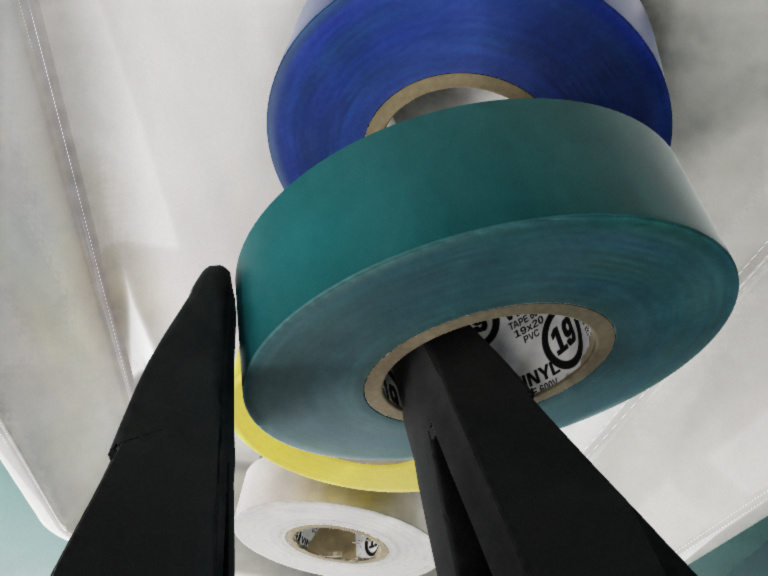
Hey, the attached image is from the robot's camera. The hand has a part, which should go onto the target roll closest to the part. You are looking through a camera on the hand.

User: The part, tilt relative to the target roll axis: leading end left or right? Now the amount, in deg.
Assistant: 16° left
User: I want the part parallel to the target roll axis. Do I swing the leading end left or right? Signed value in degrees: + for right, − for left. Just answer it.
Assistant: +16
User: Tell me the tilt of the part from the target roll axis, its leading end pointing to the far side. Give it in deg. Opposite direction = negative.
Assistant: -8
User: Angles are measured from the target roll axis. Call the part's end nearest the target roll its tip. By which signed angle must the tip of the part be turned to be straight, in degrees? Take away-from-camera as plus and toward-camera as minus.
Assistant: +8°
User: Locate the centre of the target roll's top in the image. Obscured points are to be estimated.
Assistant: (461, 161)
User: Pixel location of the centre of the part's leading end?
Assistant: (460, 270)
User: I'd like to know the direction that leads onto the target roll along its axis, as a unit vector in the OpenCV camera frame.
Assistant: [0.12, -0.76, 0.63]
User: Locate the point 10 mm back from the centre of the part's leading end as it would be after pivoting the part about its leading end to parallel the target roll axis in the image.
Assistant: (457, 318)
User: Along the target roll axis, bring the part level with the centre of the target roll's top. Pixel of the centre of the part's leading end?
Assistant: (467, 158)
